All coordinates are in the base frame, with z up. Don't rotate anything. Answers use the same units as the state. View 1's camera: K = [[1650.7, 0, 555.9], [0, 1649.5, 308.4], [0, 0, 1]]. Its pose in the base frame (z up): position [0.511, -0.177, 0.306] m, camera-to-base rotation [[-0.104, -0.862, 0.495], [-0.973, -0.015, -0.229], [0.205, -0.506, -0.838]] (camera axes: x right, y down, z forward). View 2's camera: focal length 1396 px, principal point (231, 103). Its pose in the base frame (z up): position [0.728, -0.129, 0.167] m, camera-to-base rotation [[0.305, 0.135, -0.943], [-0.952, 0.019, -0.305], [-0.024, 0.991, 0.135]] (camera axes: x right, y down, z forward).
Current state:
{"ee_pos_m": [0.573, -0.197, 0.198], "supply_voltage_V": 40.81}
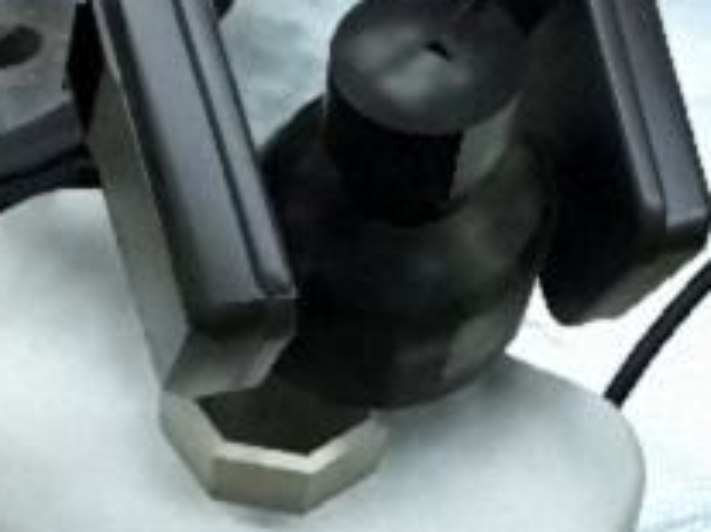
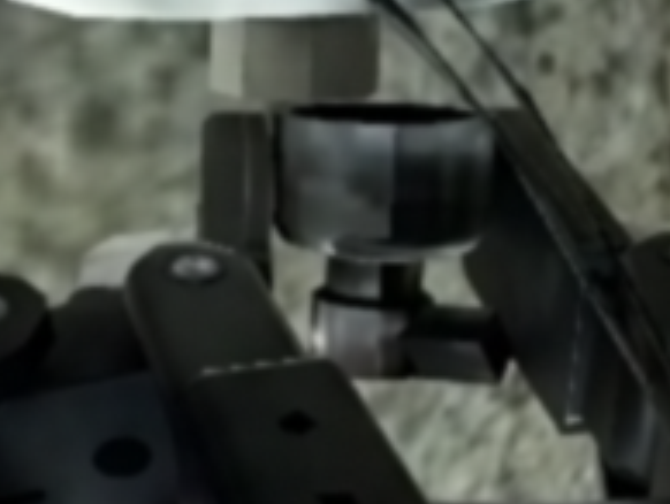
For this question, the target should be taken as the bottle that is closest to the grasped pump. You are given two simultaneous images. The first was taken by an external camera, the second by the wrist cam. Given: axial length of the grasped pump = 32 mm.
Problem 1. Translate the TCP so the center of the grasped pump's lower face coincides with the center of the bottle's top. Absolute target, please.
[0.566, -0.189, 0.197]

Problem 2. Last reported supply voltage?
40.81 V
